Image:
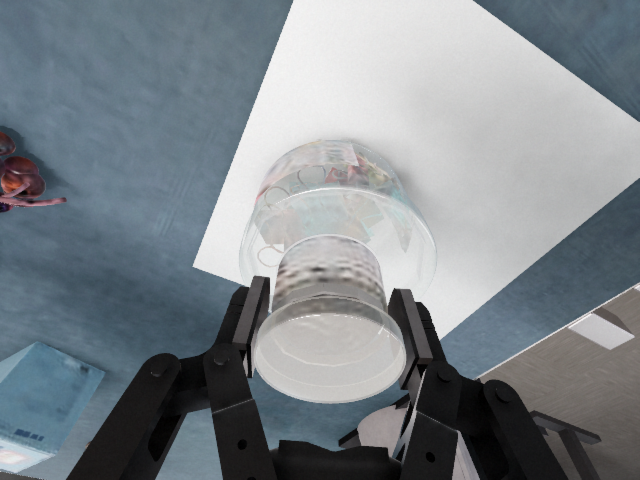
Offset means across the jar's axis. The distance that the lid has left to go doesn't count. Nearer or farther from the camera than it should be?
nearer
